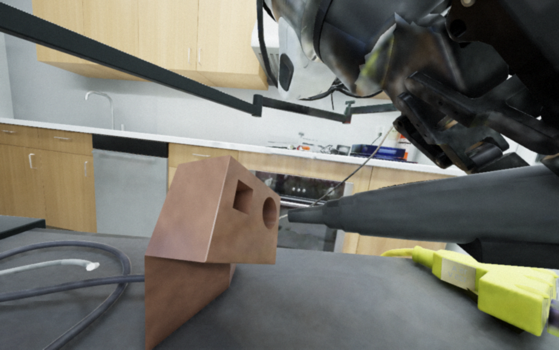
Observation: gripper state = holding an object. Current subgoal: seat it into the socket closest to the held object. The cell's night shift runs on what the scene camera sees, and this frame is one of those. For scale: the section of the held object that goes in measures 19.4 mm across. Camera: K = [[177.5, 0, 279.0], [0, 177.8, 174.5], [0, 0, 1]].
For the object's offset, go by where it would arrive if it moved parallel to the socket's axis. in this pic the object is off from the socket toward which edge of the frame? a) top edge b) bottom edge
b
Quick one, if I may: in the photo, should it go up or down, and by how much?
Up, 2.6 mm
